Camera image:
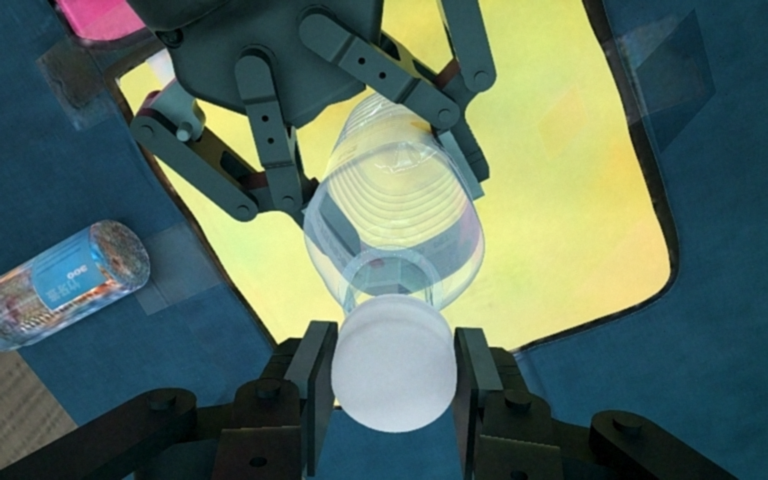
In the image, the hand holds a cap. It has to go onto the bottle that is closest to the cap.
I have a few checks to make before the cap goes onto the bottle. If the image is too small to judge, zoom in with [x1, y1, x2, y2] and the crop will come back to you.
[280, 230, 490, 440]
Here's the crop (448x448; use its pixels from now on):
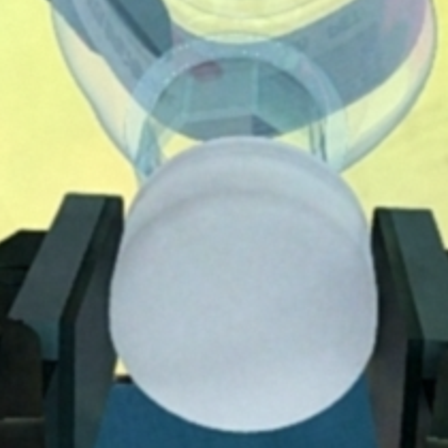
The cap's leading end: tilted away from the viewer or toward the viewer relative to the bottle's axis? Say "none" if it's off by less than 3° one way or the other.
away
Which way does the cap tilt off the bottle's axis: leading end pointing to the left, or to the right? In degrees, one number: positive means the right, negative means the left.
-0.1
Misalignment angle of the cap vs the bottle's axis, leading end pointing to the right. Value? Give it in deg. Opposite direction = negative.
-0.1
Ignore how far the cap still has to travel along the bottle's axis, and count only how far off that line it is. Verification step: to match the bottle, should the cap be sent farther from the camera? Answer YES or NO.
NO
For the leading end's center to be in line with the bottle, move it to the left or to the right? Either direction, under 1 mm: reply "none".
left
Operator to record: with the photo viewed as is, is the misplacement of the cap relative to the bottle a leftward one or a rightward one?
Rightward
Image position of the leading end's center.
(246, 249)
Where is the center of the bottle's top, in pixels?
(232, 191)
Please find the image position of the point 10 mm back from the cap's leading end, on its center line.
(244, 290)
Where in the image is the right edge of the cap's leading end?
(370, 258)
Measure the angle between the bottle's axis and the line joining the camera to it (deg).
31.2
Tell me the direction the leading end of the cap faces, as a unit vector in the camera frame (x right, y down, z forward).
[0.04, -0.33, 0.94]
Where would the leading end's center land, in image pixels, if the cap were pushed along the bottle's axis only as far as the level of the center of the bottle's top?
(247, 220)
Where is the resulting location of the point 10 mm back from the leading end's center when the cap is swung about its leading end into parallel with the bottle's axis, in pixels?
(243, 295)
